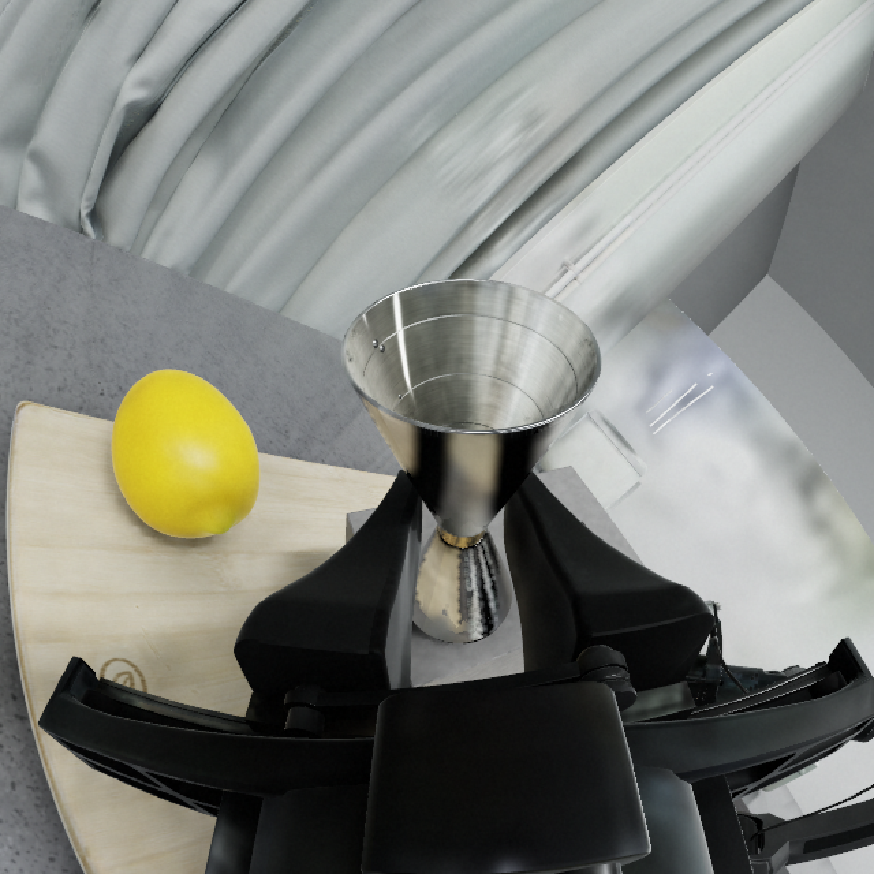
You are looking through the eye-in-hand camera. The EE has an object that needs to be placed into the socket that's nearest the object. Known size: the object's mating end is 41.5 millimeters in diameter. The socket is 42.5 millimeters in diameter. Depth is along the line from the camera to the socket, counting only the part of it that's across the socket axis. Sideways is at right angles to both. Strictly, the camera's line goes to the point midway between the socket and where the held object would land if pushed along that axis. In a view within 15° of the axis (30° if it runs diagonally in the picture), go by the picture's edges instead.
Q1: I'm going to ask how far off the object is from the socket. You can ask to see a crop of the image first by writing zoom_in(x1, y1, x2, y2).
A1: zoom_in(230, 240, 700, 710)
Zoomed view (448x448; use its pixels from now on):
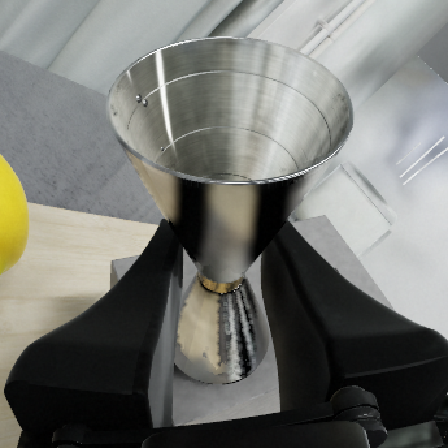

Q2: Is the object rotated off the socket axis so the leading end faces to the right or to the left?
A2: Right

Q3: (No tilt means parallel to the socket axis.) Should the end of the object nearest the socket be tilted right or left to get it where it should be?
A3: left

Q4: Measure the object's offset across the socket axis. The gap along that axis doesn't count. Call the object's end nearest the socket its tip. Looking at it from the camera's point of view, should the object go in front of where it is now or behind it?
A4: behind

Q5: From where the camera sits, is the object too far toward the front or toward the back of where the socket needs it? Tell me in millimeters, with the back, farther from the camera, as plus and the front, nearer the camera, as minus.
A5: -2 mm

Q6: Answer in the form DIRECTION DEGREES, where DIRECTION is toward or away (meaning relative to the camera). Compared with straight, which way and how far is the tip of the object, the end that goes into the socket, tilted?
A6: away 10

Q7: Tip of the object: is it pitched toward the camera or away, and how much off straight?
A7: Away, 10°
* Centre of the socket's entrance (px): (215, 337)
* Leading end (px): (217, 334)
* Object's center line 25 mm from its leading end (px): (219, 307)
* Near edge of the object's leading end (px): (196, 380)
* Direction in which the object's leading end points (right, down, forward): [0.02, 0.67, 0.74]
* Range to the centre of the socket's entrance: 17.8 cm
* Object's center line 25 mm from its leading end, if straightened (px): (232, 302)
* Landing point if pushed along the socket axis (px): (214, 341)
